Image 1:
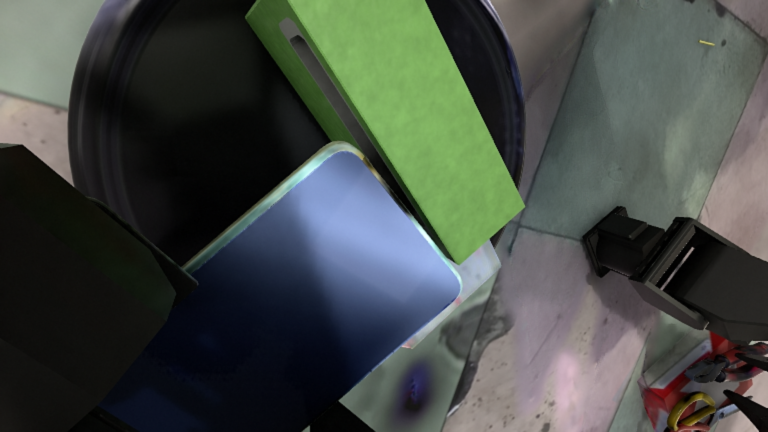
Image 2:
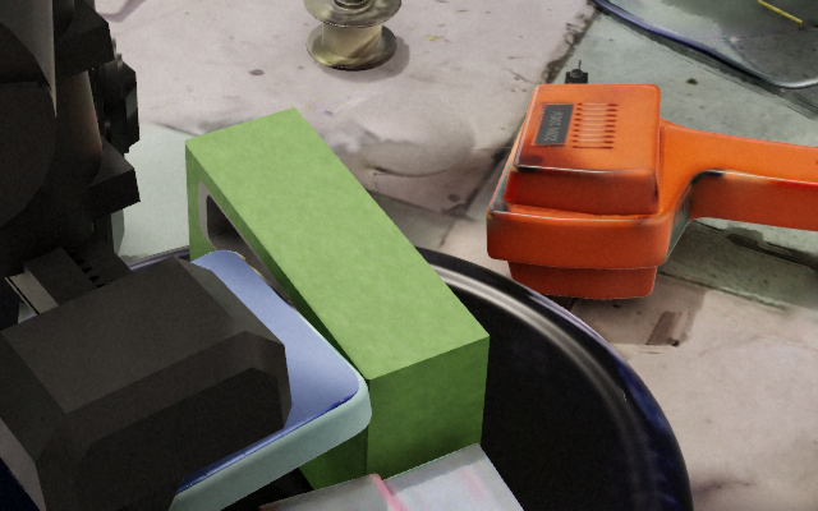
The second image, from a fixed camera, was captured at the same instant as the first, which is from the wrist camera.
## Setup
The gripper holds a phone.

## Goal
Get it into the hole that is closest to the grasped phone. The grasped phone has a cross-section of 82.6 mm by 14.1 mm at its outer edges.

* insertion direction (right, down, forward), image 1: [0.76, -0.63, 0.16]
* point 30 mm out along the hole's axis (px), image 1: [301, 189]
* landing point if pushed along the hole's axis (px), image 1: [417, 208]
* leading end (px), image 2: [304, 327]
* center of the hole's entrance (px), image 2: [268, 296]
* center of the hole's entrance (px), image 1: [362, 141]
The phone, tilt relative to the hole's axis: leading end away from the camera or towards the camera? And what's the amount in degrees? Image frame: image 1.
8° towards
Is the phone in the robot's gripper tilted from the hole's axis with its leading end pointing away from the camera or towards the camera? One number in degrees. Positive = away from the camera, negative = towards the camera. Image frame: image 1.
-8
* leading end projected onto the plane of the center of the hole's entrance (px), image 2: [315, 323]
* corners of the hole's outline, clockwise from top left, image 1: [288, 39], [300, 33], [427, 229], [406, 216]
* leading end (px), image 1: [410, 214]
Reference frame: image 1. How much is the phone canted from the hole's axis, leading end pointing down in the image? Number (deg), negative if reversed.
-1
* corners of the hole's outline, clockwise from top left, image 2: [205, 190], [336, 362], [336, 410], [207, 237]
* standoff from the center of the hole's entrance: 4 mm
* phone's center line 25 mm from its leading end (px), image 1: [361, 256]
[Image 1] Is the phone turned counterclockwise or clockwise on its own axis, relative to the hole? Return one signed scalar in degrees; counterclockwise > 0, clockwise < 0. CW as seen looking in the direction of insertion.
4
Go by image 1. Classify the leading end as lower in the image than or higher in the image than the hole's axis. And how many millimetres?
34 mm lower
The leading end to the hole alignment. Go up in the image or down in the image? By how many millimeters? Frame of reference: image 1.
34 mm up
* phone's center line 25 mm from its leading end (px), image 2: [229, 366]
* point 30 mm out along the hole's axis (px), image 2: [178, 327]
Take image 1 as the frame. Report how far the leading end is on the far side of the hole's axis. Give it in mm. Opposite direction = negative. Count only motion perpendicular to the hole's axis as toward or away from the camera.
-1
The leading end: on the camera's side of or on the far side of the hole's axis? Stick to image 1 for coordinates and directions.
camera's side
